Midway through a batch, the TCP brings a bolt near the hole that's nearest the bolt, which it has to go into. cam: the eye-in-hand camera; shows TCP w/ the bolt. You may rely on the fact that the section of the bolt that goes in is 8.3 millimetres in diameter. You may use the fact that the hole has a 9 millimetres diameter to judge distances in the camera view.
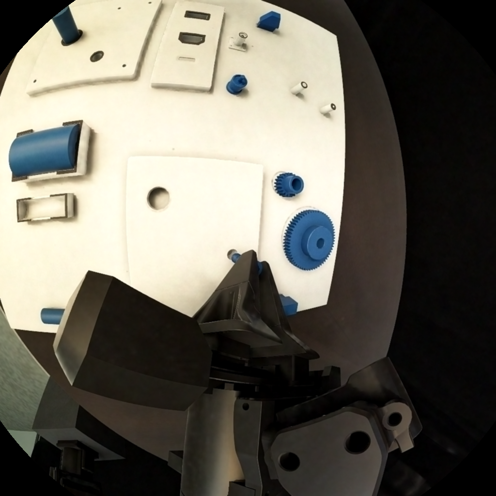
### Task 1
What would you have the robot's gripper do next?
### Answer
Tilt the bolt's back end 10.2° left and 3.3° up in the image, pivoting on its leading end. Shift the bolt 2 mm left and 3 mm up in the image. Then slide it straight in.

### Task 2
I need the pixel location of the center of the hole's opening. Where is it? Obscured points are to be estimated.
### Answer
[232, 254]

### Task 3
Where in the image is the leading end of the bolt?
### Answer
[235, 257]

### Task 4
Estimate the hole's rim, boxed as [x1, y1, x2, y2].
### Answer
[227, 249, 237, 259]

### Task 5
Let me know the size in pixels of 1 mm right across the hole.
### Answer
1.2

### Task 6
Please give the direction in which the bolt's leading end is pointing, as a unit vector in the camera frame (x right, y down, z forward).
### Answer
[-0.54, -0.27, 0.80]

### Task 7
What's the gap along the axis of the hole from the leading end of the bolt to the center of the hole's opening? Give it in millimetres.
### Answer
1 mm

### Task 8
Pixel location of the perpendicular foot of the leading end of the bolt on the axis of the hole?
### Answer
[233, 255]

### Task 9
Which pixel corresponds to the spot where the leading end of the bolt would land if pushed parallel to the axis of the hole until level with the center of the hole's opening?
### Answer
[235, 257]
